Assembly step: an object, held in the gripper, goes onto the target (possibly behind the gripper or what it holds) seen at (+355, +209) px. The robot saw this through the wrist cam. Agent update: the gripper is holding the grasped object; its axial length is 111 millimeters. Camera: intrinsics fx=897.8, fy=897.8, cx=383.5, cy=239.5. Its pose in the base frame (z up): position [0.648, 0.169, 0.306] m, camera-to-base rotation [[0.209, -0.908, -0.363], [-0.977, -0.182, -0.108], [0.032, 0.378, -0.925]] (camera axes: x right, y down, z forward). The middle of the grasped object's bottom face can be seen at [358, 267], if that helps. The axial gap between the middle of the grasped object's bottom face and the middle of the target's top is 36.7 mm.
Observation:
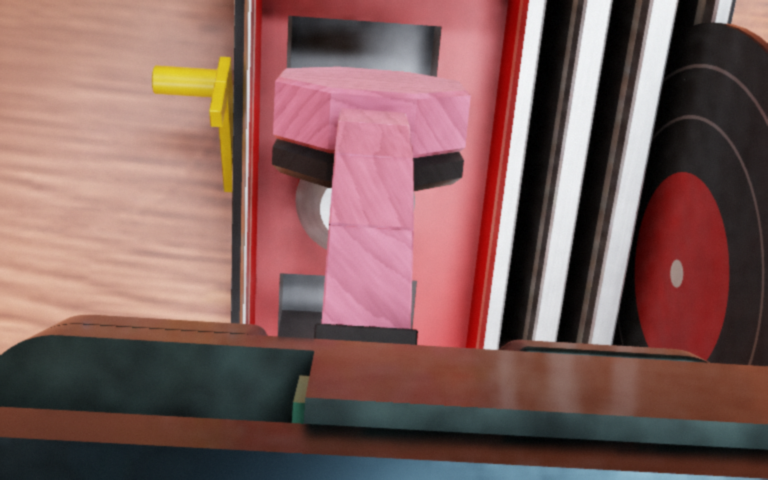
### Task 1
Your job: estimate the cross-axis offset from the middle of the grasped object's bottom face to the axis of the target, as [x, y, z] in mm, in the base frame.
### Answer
[3.2, 1.4, 0.0]

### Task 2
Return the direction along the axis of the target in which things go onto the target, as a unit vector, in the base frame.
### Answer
[0.00, 0.00, -1.00]

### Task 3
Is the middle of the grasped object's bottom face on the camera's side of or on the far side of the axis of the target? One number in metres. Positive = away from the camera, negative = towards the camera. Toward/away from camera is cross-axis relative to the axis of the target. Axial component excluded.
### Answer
0.003

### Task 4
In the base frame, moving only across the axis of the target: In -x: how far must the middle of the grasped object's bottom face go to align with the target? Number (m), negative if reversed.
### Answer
-0.003

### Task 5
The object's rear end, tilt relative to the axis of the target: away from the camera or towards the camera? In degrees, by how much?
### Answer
towards, 5 deg

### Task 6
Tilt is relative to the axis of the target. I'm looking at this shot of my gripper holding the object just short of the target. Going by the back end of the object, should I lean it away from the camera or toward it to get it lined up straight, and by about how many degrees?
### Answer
Away from the camera, 5°

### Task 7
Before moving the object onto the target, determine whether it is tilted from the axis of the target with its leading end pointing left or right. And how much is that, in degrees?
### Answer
right, 1 deg

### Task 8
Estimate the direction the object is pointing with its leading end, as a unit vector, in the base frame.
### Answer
[-0.09, -0.03, -1.00]
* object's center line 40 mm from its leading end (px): [357, 322]
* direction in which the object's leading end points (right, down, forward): [-0.02, -0.29, 0.96]
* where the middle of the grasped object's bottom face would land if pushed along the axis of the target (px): [357, 219]
